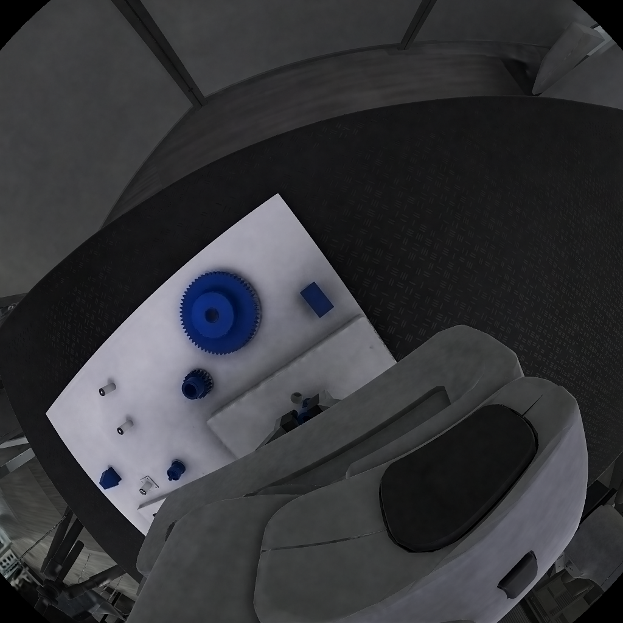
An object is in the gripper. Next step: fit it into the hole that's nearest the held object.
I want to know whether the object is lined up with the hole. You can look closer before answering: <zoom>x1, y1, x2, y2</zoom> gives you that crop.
<zoom>260, 350, 360, 450</zoom>
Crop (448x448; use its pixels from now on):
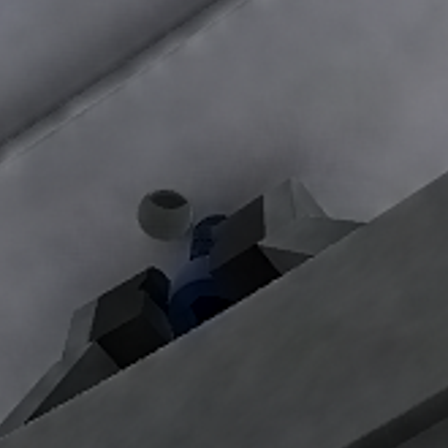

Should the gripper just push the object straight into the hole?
Not yet. Move the object 9 mm left and 2 mm to the near side. Then guide it straight in.

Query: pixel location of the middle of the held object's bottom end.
(217,236)

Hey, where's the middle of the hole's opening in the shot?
(164,215)

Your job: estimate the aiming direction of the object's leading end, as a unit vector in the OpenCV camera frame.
[0.02, -0.11, 0.99]

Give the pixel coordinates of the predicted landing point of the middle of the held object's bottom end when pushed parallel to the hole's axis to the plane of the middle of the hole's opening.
(217,230)

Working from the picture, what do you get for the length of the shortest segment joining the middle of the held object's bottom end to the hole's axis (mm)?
9
